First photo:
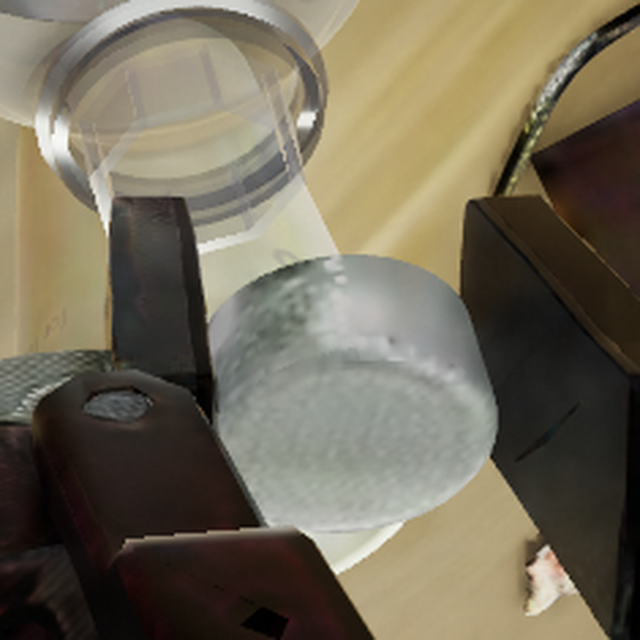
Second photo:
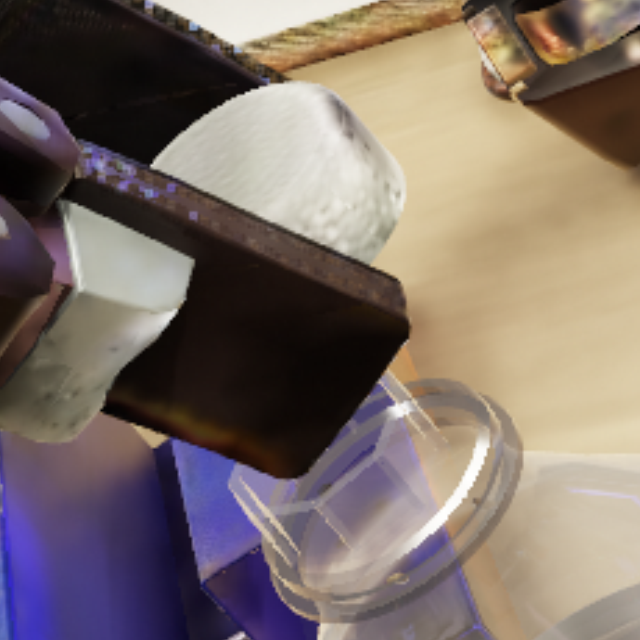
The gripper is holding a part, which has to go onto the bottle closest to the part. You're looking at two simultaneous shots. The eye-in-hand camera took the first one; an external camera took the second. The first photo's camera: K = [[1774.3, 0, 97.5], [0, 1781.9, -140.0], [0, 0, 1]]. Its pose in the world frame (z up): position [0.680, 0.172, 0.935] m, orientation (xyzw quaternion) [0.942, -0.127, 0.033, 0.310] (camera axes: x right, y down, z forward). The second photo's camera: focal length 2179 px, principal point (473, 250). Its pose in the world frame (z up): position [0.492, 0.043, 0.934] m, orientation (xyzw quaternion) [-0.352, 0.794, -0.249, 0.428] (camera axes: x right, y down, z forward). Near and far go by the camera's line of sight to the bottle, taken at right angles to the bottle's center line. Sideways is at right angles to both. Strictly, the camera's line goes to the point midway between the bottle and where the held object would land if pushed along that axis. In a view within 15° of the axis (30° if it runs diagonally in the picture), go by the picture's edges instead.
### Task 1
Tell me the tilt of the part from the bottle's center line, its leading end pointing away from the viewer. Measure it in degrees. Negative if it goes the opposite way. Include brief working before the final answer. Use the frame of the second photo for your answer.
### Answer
Leading end at (292, 242)
10 mm back along its center line: (238, 173)
If it were straight, that would be at (236, 170)
The difference has a component of 3.2 px toward the viewer
At about 4.39 px/mm, that's 3.2 / 4.39 = 0.7 mm
Its tail end leans asin(0.7 / 10) = 4° that way, so its leading end points away from the viewer
Answer: 4
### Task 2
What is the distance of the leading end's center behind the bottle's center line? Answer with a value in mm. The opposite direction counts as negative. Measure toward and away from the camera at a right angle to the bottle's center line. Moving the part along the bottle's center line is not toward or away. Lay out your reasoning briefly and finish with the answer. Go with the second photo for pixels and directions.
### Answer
The second photo: leading end at (292, 242), bottle at (316, 438)
The first photo: leading end at (334, 351), bottle at (199, 181)
Let g be the gap along the axis, d the offset away from the second photo's camera, and s the offset to the right in the second photo
s ≈ 10.4 mm
In the second photo it looks 16.6 mm out along the axis: 0.85 g + 0.53 d - 0.01 s = 16.6
In the first photo it looks 8.1 mm across the axis (right is positive): 1.0 d = 8.1
Solving: g = 14.6 mm, d = 8.1 mm
Answer: 8.1
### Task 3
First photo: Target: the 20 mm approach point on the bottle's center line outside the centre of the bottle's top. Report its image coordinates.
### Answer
(242, 349)
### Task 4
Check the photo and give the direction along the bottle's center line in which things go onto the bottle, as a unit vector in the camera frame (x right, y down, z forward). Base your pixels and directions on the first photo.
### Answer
[-0.14, -0.58, 0.81]
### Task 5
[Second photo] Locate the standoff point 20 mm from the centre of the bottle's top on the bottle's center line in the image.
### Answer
(203, 301)
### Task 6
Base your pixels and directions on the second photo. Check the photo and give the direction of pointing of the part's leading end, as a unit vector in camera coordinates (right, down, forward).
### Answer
[0.48, 0.66, 0.57]
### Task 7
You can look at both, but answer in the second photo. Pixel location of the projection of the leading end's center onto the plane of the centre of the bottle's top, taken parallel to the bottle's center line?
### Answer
(370, 341)
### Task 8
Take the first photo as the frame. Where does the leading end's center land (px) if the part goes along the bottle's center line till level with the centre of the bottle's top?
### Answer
(296, 231)
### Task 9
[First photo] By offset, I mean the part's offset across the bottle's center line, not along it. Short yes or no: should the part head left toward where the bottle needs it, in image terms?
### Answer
Yes
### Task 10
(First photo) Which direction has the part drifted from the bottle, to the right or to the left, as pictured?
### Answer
It has drifted to the right.
